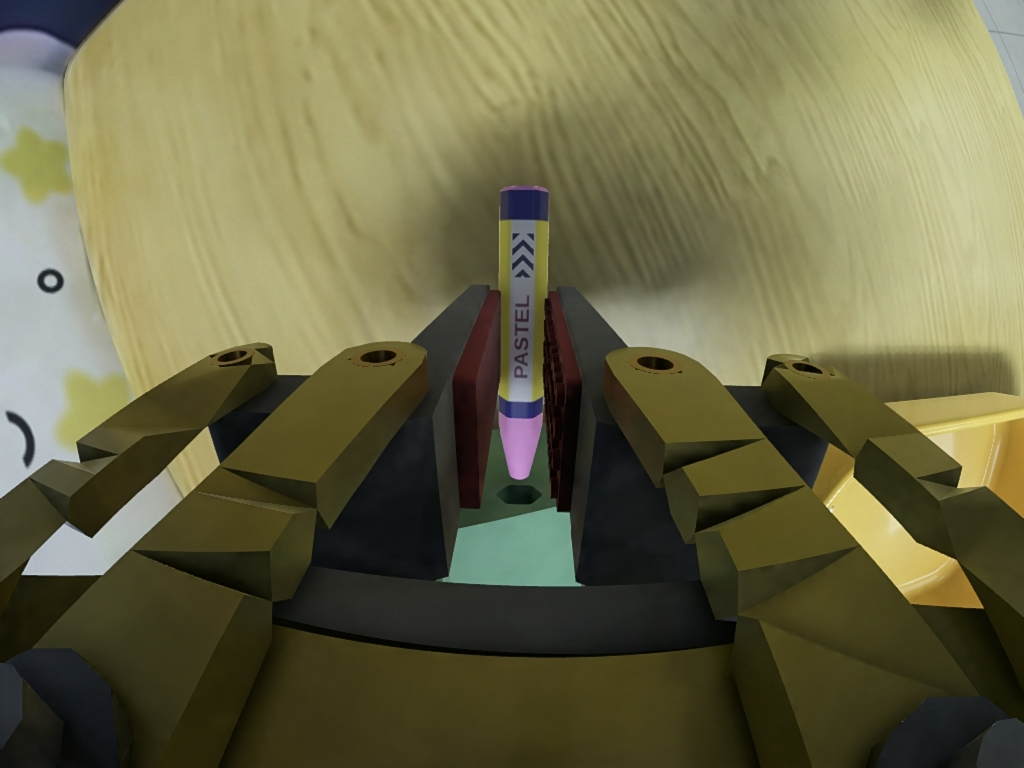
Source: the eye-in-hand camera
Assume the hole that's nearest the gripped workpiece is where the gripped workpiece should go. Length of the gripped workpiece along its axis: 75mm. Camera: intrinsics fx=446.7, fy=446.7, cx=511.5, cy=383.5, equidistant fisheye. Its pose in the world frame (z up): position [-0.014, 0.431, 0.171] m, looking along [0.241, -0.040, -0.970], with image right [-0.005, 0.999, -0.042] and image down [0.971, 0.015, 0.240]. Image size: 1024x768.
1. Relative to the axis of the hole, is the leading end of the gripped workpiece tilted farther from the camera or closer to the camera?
Farther

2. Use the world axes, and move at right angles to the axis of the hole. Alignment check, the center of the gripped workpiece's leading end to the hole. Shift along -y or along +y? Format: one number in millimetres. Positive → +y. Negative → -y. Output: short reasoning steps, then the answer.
Move right ≈ 0.1 mm, along [-0.01, 1.00, -0.02]
Move farther from the camera ≈ -3.1 mm, along [0.00, -0.02, -1.00]
y: 0.1 × 1.0 + -3.1 × -0.02 = 0.2 mm
Answer: 0.2

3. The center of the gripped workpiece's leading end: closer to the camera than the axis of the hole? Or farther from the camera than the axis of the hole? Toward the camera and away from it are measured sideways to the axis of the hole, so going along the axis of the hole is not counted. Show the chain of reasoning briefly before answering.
Leading end at (519, 476), hole at (519, 494)
Gap along the axis ≈ 4.1 mm
Pushed straight in, it lands at (519, 489)
Its miss has a component of 5.1 px farther from the camera
Scale that way ≈ 1.67 px/mm
Offset = 5.1 / 1.67 = 3.1 mm
Answer: Farther

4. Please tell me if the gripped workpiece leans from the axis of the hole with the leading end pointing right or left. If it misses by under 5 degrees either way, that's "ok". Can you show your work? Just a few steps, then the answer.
Leading end at (519, 476)
50 mm back along its center line: (523, 291)
If it were straight, that would be at (520, 290)
The difference has a component of 2.9 px right
At about 4.1 px/mm, that's 2.9 / 4.1 = 0.7 mm
Its tail end leans asin(0.7 / 50) = 1° that way, so its leading end points left
Answer: ok

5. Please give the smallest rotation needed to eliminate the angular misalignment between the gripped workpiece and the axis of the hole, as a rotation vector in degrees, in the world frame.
[0, -4, 1]

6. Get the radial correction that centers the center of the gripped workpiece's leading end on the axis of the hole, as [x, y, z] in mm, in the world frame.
[0.0, 0.1, 3.1]

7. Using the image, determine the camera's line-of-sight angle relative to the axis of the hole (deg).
62

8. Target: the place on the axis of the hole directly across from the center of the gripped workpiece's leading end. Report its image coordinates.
(519, 481)

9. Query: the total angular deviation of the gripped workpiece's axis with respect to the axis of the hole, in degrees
4
